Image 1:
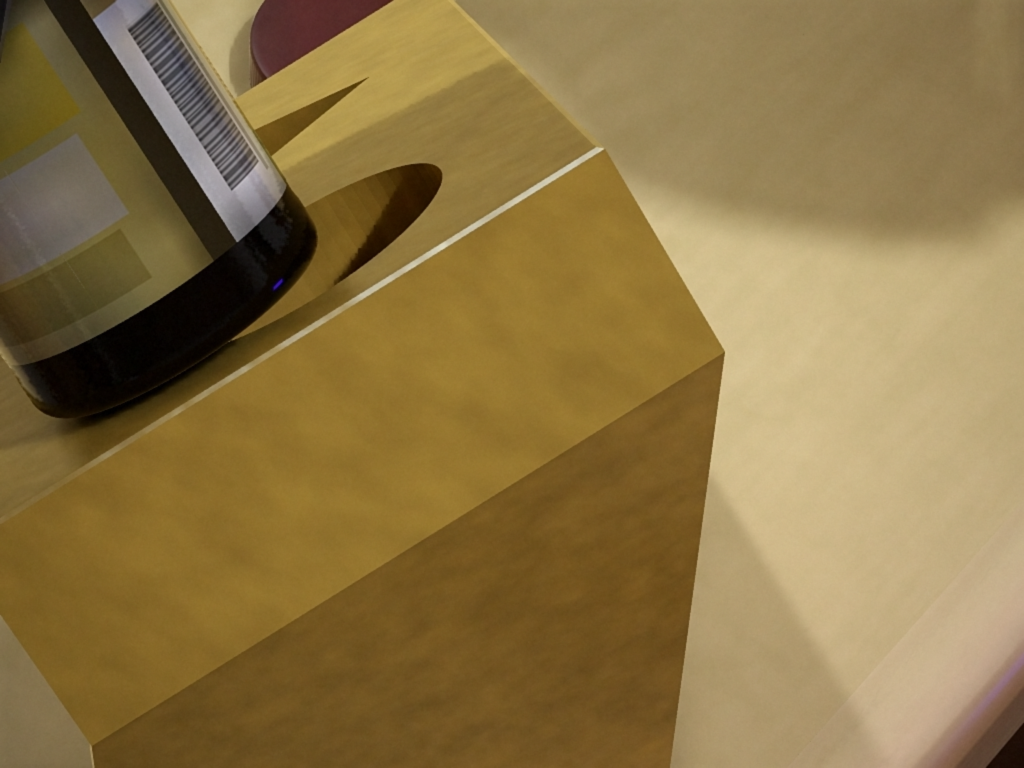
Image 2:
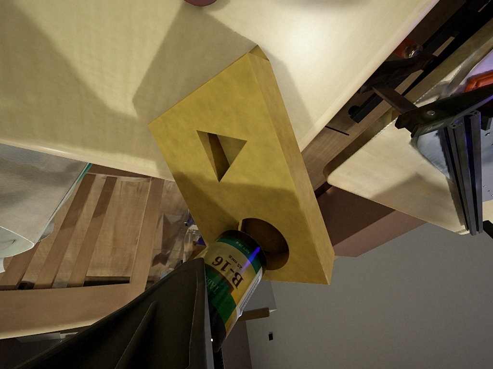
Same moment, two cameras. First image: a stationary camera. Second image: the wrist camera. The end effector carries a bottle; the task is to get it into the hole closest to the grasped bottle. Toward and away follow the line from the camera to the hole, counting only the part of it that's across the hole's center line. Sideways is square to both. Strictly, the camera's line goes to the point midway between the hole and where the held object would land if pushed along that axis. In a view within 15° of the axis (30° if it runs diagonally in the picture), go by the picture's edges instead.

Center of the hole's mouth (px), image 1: (298, 257)
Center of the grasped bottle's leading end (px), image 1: (187, 332)
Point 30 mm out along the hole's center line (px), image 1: (188, 83)
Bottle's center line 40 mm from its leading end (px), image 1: (31, 97)
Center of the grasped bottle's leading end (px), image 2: (242, 252)
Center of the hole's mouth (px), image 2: (258, 244)
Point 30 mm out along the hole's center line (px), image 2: (240, 272)
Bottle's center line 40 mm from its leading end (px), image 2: (212, 289)
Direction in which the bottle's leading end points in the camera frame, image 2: [0.48, -0.33, 0.81]
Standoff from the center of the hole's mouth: 0.9 mm
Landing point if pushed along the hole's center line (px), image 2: (242, 252)
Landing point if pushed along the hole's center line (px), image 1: (190, 337)
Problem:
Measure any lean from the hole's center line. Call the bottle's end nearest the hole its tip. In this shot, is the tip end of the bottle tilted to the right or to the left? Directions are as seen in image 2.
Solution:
It's tilted to the right.
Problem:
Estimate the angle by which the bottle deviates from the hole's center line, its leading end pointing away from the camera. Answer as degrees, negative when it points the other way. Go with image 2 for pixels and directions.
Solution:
1
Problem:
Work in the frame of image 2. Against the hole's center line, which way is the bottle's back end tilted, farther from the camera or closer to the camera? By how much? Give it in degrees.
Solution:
Closer, 1°
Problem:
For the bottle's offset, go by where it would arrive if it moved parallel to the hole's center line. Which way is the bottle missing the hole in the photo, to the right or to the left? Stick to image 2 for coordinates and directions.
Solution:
It's missing it to the left.
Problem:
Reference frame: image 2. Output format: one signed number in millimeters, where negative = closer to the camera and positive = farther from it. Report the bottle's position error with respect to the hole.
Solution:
18.7
